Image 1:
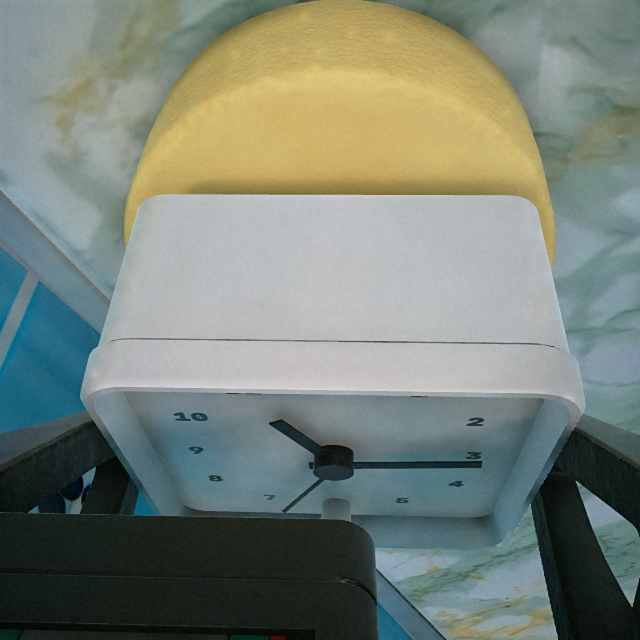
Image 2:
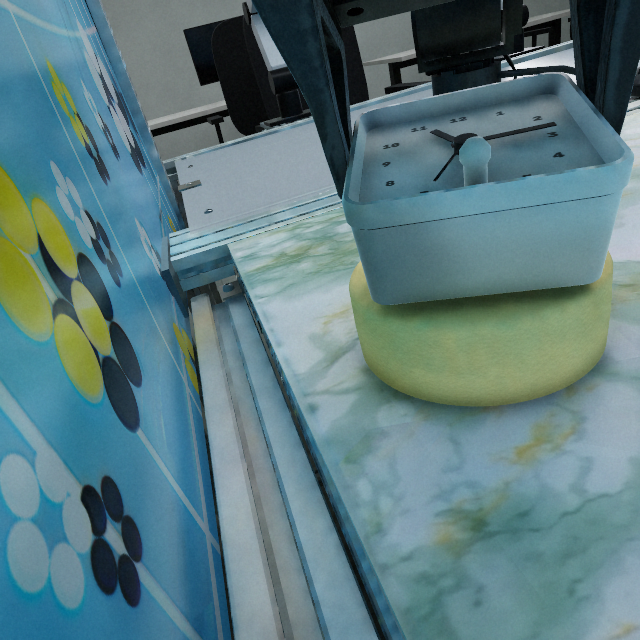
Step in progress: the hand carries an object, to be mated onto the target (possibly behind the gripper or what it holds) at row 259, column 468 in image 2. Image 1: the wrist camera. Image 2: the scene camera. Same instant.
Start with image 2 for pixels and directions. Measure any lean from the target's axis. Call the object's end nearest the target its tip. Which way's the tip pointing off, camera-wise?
Away from the camera.

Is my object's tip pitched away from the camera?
Yes.

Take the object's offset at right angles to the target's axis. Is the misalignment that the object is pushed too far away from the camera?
No

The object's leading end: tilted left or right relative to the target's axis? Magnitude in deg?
1° left
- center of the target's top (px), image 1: x=336, y=273
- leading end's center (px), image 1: x=338, y=306
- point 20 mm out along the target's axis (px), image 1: x=332, y=333
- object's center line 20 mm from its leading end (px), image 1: x=335, y=383
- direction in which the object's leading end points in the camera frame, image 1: [0.04, -0.83, 0.55]
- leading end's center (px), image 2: x=469, y=235
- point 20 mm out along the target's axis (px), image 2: x=465, y=212
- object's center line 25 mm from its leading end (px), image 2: x=467, y=178
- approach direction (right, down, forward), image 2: [0.22, 0.85, 0.48]
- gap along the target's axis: 10.5 mm
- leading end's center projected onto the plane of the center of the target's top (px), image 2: x=471, y=259
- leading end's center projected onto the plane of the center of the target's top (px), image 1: x=339, y=276

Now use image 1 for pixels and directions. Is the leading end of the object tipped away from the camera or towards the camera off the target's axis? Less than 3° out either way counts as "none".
towards
